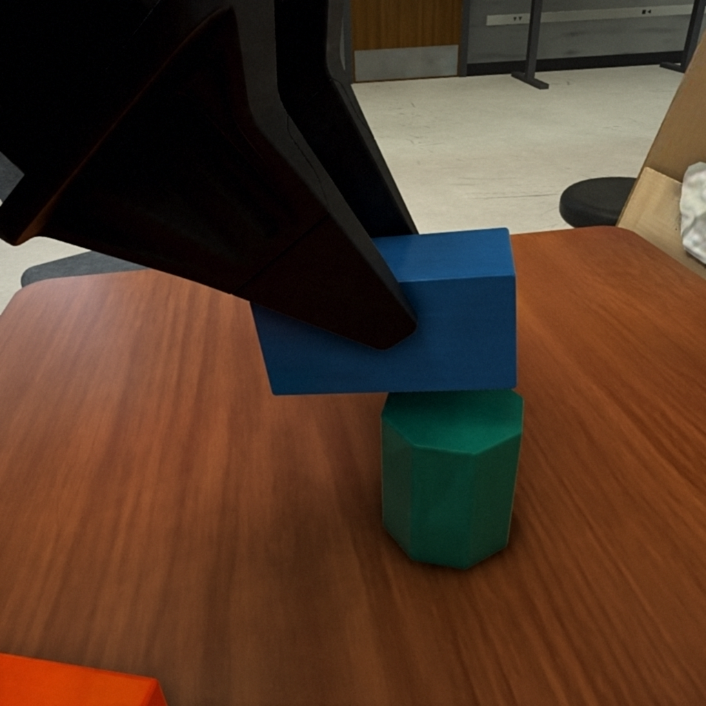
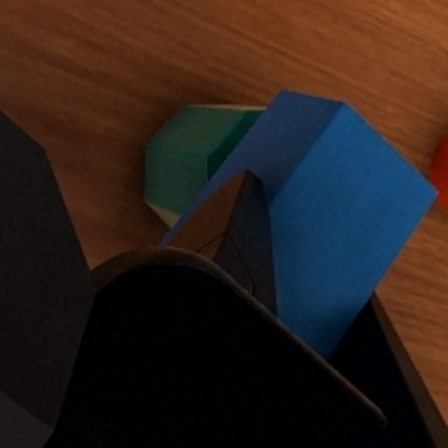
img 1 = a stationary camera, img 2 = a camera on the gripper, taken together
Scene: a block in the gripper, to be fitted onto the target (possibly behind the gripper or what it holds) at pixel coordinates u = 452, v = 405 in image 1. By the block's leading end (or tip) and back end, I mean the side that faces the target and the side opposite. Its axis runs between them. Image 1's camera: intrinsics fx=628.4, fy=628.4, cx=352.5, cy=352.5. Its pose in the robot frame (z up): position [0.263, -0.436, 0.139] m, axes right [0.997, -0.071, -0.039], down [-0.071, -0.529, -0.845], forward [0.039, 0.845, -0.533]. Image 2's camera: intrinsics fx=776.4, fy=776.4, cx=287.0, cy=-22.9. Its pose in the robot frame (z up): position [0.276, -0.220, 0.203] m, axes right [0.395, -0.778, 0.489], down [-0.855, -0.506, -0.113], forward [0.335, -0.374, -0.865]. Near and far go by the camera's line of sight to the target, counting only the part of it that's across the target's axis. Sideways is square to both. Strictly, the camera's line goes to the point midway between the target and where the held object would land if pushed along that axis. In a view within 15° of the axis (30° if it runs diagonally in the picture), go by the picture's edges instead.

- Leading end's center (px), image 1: (395, 362)
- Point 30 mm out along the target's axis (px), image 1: (458, 301)
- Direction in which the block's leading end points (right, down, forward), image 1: [0.14, 0.85, 0.50]
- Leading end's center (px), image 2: (240, 238)
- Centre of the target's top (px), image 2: (275, 187)
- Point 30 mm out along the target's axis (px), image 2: (348, 205)
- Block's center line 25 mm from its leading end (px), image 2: (290, 274)
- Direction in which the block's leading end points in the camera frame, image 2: [-0.42, 0.05, 0.91]
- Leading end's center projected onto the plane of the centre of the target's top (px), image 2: (222, 231)
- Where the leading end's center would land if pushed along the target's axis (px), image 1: (395, 391)

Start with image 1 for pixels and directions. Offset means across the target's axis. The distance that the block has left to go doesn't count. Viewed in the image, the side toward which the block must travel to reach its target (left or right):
Right

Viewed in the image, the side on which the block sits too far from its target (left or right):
Left

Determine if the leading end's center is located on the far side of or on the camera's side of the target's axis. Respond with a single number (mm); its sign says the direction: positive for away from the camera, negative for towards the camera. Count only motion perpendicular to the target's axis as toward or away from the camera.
+5.4

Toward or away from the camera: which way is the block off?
Away from the camera

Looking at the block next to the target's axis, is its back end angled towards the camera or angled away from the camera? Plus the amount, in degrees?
Away, 1.2°

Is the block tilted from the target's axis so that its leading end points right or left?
Right

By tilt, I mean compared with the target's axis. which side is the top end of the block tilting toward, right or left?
left
